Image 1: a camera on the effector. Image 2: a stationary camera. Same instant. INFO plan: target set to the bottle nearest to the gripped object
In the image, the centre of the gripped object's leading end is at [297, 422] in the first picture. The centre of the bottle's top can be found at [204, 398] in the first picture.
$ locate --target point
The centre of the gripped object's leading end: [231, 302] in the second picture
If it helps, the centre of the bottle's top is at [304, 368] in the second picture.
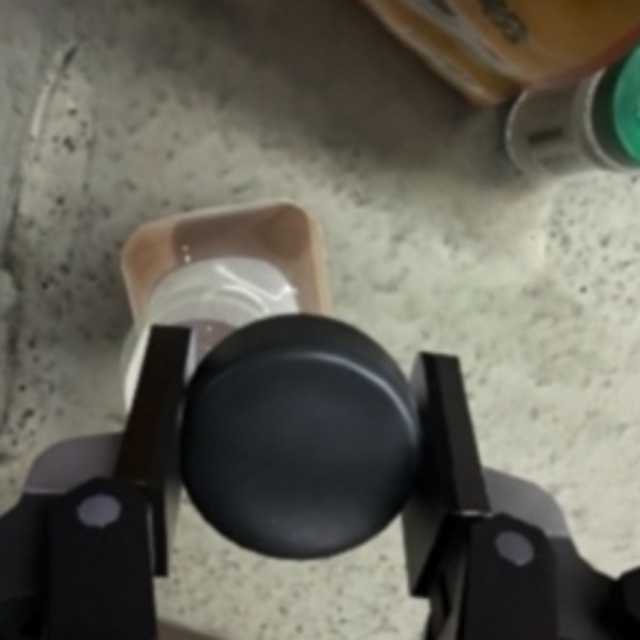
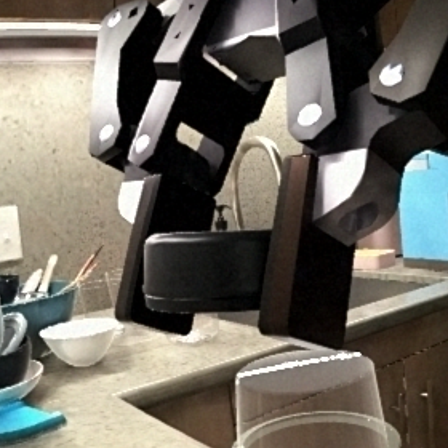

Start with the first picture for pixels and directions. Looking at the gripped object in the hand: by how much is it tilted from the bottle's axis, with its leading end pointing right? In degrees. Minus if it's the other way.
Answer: -1
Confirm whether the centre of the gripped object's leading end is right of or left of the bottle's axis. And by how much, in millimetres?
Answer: right, 18 mm
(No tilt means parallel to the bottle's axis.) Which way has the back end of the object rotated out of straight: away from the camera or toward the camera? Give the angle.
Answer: Away from the camera, 6°
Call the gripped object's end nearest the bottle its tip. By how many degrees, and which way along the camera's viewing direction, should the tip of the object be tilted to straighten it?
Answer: 6° away from the camera
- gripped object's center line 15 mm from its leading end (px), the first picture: [300, 461]
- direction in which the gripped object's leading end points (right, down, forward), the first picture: [-0.03, -0.43, 0.90]
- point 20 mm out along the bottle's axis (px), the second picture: [295, 279]
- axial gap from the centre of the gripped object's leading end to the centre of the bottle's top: 15 mm
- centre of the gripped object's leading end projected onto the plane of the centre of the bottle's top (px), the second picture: [238, 363]
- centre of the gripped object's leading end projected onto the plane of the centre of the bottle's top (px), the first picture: [295, 398]
